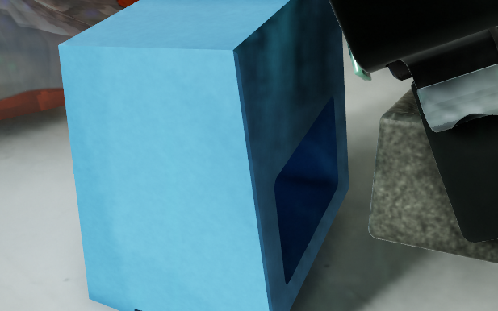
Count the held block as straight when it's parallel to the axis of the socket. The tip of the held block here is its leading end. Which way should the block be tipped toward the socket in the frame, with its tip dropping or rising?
dropping
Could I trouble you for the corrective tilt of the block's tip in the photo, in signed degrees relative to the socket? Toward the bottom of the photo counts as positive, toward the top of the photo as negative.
+3°
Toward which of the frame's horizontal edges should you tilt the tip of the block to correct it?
Toward the bottom edge
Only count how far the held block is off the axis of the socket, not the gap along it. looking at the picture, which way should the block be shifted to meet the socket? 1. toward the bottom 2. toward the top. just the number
1
